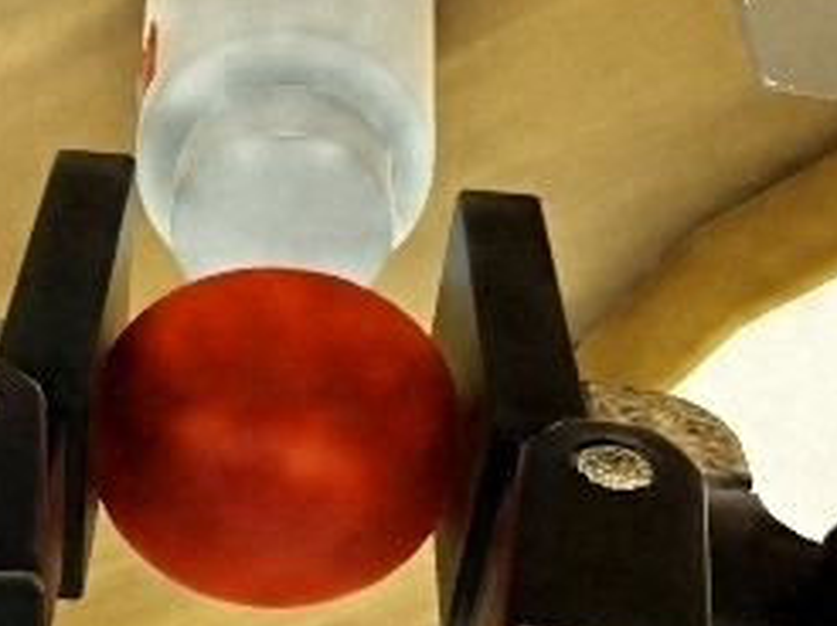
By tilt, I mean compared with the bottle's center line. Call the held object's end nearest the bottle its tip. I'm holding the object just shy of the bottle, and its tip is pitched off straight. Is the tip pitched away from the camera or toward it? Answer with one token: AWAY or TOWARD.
AWAY
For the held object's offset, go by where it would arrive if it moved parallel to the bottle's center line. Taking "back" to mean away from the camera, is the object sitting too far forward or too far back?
too far forward
